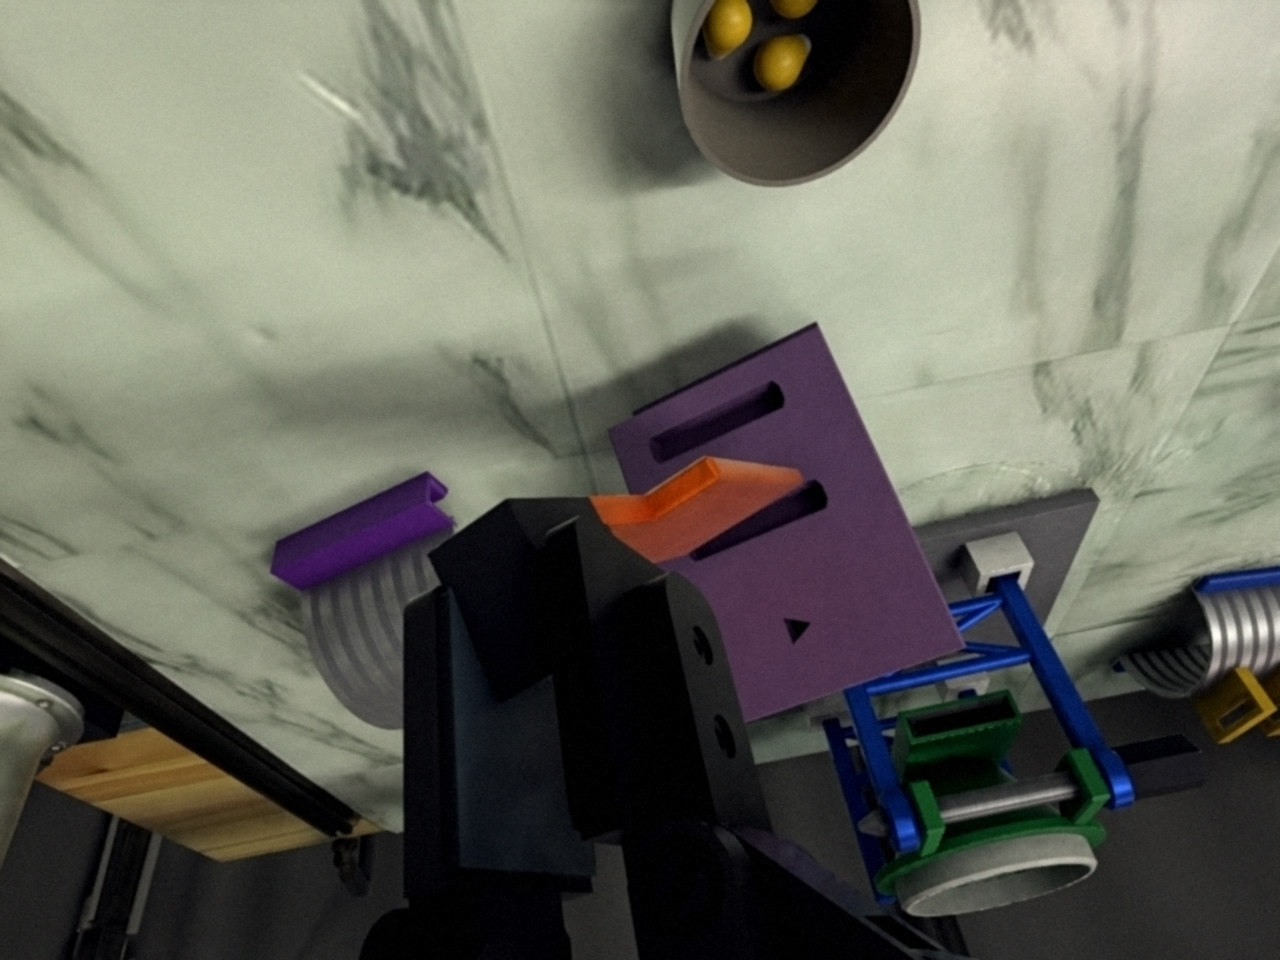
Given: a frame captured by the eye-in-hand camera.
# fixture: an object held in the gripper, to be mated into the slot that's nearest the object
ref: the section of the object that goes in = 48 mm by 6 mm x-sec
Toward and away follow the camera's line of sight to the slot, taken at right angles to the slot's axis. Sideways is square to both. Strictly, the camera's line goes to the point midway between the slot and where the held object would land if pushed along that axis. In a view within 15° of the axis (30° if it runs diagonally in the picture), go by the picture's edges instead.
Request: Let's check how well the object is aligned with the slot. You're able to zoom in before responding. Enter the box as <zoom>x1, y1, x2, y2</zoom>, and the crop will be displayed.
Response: <zoom>520, 220, 1010, 710</zoom>
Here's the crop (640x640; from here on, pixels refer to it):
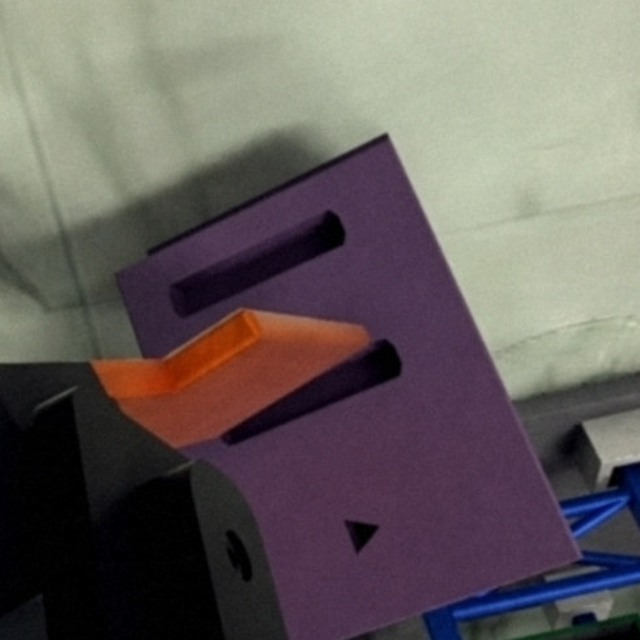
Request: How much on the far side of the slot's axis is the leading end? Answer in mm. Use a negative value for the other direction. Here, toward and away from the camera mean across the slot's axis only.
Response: 0
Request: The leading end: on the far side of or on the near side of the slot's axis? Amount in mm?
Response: 0 mm
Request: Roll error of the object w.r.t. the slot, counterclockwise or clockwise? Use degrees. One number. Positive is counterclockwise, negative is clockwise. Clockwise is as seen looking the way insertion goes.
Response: 8
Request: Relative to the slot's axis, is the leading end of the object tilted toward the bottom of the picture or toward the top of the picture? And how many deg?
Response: Up, 8°
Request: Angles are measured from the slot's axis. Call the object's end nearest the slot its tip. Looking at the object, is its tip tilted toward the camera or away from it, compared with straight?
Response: away
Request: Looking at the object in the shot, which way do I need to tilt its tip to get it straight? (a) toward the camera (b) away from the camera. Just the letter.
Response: a
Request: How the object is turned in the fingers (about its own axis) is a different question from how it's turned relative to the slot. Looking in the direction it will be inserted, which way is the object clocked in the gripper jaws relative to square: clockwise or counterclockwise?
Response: Counterclockwise
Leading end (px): (284, 382)
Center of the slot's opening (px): (304, 393)
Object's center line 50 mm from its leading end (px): (224, 389)
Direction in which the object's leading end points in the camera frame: [0.36, 0.01, 0.93]
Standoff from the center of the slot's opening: 20 mm
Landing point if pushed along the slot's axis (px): (303, 392)
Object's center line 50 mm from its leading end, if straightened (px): (220, 349)
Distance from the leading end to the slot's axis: 0 mm
